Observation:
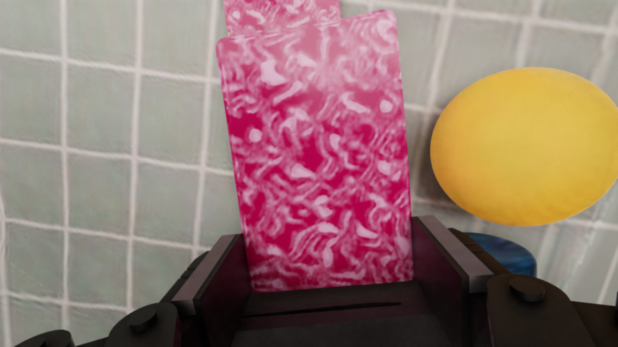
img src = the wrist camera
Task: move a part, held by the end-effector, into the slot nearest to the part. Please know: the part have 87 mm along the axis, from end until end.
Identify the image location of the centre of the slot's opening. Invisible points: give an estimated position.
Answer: (310, 310)

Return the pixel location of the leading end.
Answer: (332, 287)

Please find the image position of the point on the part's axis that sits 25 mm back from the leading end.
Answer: (324, 218)

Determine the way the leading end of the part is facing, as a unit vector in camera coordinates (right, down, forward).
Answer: [0.11, 0.98, 0.14]

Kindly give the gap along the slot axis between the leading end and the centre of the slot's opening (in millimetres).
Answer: 3.3

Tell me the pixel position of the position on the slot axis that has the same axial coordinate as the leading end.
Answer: (309, 301)

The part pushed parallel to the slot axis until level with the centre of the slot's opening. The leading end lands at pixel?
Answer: (333, 296)

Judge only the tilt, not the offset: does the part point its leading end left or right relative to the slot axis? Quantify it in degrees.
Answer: 1° left

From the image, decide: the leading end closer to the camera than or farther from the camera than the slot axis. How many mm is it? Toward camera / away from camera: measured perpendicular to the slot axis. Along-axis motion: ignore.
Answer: 5.6 mm farther

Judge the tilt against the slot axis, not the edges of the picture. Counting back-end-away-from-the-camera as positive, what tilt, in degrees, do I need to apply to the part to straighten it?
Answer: -2 degrees

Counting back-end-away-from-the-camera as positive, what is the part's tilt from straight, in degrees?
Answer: 2 degrees
